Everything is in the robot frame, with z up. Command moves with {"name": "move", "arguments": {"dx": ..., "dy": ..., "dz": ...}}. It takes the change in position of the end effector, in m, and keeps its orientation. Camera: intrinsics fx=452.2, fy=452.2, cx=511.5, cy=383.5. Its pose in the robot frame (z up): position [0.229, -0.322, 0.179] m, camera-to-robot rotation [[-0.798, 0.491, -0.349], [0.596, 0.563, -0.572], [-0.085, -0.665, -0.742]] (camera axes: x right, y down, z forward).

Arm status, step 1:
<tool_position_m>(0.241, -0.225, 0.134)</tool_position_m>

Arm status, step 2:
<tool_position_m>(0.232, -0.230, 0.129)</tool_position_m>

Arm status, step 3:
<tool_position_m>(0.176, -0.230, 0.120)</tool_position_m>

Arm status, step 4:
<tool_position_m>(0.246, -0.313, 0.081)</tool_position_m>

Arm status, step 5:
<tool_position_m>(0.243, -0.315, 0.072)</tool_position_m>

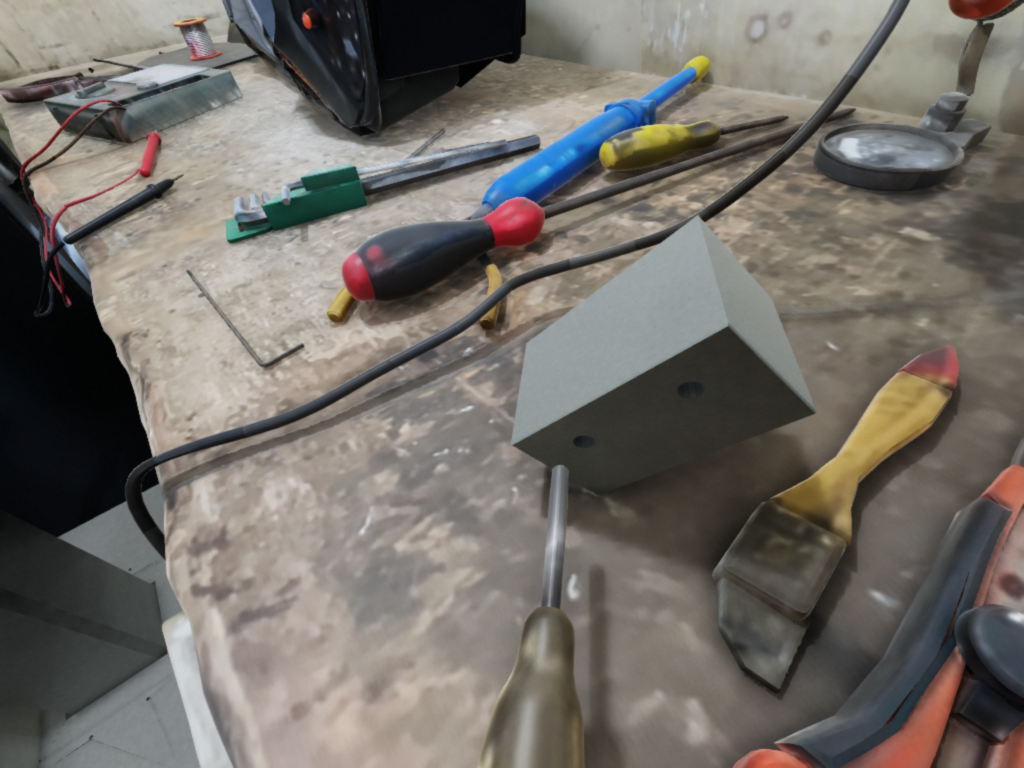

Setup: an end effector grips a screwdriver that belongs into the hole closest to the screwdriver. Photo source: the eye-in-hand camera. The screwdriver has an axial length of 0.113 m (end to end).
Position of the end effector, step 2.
(0.232, -0.230, 0.129)
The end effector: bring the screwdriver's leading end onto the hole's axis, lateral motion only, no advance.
{"name": "move", "arguments": {"dx": -0.004, "dy": 0.004, "dz": -0.003}}
